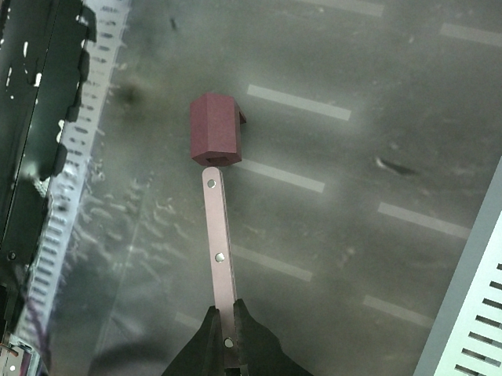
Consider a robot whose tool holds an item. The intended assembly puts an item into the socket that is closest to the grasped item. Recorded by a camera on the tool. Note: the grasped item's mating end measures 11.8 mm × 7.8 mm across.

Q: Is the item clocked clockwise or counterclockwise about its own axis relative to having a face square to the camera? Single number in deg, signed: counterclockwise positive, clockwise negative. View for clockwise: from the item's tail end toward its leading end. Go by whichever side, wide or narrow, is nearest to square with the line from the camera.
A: 19

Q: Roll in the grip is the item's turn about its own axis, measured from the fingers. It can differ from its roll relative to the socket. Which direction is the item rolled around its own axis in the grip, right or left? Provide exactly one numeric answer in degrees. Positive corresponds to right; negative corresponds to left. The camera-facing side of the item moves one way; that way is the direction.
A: -15

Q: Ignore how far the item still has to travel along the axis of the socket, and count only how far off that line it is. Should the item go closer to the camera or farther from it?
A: Closer

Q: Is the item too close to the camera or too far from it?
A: Too far

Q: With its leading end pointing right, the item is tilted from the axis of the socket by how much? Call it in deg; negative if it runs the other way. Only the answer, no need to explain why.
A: -4

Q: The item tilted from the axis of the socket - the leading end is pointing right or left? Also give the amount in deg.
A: left, 4°
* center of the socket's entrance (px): (217, 159)
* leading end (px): (211, 168)
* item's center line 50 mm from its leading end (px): (220, 245)
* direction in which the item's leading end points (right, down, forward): [-0.14, -0.97, 0.19]
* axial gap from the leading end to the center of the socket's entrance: 2.8 mm
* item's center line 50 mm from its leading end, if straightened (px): (214, 246)
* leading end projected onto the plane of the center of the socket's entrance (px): (211, 163)
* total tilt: 4°
